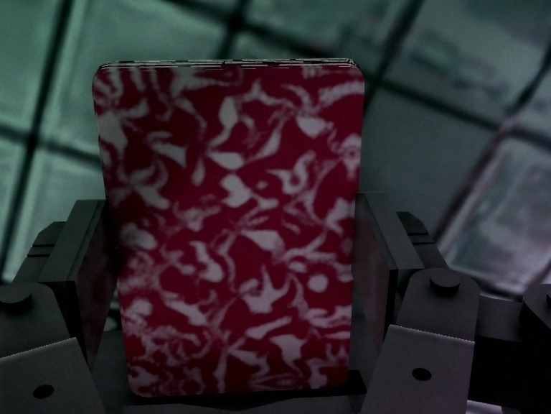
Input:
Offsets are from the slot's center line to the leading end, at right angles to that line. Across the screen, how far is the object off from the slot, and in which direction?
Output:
3.2 mm to the left
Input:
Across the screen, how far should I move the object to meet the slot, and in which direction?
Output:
3.2 mm to the right
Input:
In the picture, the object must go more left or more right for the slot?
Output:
More right
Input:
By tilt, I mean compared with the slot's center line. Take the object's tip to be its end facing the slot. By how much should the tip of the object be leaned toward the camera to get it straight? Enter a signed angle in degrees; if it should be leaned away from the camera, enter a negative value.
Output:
-4°
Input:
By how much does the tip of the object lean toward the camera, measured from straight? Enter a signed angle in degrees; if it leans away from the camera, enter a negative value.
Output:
4°
